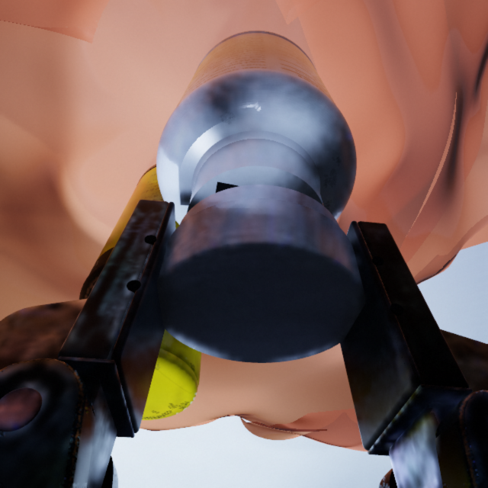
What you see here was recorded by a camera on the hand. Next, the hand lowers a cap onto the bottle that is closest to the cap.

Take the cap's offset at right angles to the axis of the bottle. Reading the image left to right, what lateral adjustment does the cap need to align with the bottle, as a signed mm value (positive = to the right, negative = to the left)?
-1 mm

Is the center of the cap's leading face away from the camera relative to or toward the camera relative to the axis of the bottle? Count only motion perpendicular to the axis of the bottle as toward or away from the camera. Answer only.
away
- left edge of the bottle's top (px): [185, 230]
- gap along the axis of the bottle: 5 mm
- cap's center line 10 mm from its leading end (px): [257, 288]
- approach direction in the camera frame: [0.03, -0.63, 0.78]
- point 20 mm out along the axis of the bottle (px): [255, 294]
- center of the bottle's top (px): [255, 230]

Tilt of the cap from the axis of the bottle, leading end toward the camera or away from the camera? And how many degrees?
6.6 degrees toward

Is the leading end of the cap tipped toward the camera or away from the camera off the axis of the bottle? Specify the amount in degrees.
6.6 degrees toward
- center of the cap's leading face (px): [258, 252]
